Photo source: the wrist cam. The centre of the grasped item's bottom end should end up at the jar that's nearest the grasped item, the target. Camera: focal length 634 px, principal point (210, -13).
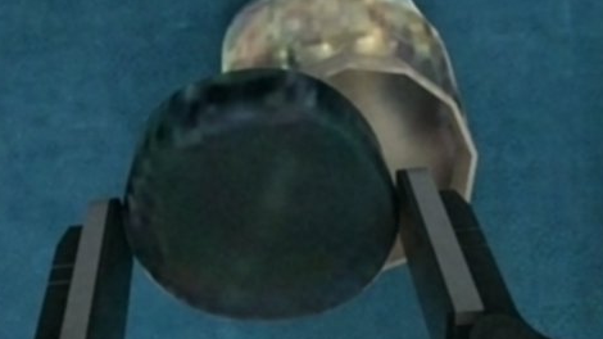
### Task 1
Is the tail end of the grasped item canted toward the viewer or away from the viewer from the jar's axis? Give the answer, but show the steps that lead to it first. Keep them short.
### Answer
Leading end at (259, 182)
10 mm back along its center line: (261, 211)
If it were straight, that would be at (260, 201)
The difference has a component of 10.7 px away from the viewer
At about 3.97 px/mm, that's 10.7 / 3.97 = 2.7 mm
Its tail end leans asin(2.7 / 10) = 16° that way, so its leading end points toward the viewer
So: away
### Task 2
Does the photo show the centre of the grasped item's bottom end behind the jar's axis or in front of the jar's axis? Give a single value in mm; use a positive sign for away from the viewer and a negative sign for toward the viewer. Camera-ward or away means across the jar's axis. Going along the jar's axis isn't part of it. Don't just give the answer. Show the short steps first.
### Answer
Leading end at (259, 182), jar at (363, 170)
Gap along the axis ≈ 15.5 mm
Pushed straight on, it lands at (257, 156)
Its miss has a component of 37.1 px toward the viewer
Scale that way ≈ 3.44 px/mm
Offset = 37.1 / 3.44 = 10.8 mm
So: -10.8
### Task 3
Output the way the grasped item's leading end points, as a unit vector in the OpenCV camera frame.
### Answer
[0.01, -0.42, 0.91]
